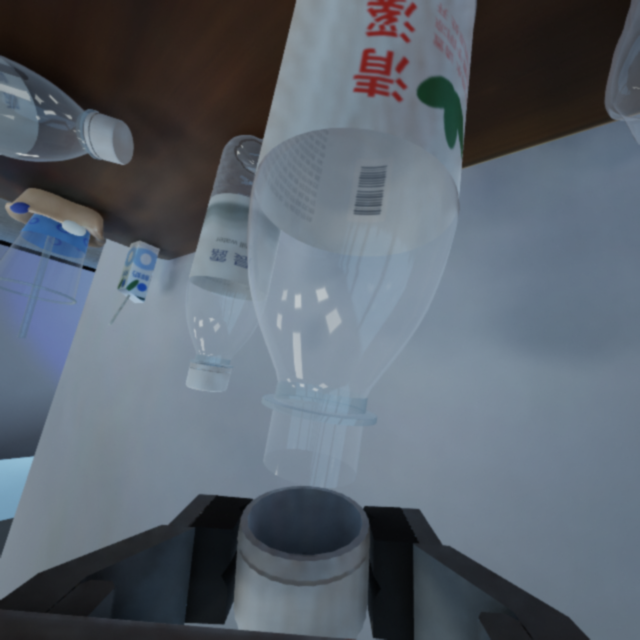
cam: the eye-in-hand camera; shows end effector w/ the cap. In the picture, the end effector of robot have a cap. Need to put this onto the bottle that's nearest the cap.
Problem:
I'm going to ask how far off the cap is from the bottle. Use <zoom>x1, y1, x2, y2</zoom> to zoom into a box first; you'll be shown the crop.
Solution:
<zoom>210, 340, 510, 640</zoom>
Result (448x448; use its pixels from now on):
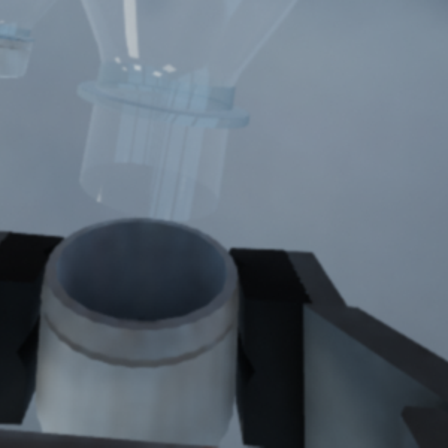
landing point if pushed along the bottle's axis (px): [165, 115]
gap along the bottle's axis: 23.0 mm
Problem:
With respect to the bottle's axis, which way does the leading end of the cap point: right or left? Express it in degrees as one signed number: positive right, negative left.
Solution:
-6.7
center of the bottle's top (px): [162, 107]
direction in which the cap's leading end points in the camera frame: [0.05, -0.99, 0.16]
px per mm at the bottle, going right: 5.2
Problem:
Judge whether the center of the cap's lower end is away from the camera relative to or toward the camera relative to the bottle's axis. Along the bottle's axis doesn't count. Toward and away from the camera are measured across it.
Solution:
toward
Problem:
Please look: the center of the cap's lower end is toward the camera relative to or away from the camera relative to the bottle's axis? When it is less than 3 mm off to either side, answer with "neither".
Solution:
toward
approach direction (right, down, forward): [0.17, -0.97, 0.17]
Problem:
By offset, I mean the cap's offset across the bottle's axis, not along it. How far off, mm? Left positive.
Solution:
-0.9 mm
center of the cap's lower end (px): [142, 261]
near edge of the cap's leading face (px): [132, 331]
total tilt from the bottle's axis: 6.8°
